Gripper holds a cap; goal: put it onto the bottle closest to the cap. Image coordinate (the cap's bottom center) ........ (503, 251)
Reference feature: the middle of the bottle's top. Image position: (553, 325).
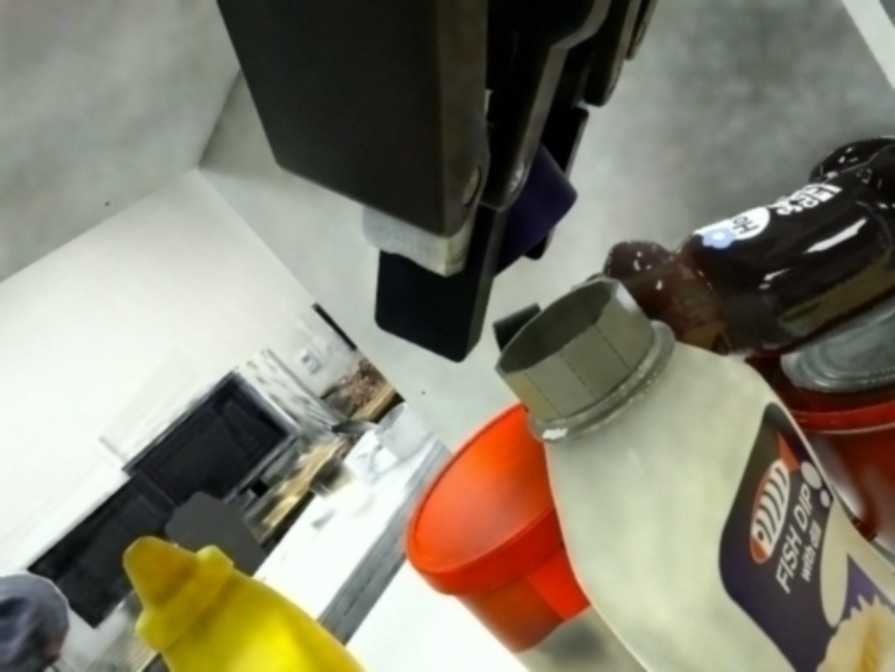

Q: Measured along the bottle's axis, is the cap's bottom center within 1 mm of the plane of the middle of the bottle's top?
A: No
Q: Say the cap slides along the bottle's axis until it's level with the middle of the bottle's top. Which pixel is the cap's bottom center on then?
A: (560, 322)
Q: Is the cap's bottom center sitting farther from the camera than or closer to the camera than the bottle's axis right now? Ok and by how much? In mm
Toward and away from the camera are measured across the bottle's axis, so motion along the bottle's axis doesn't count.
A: Closer, 1.2 mm
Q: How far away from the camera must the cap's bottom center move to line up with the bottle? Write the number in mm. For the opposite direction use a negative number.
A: +1.2
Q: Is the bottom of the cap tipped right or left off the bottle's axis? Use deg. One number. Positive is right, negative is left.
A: -2
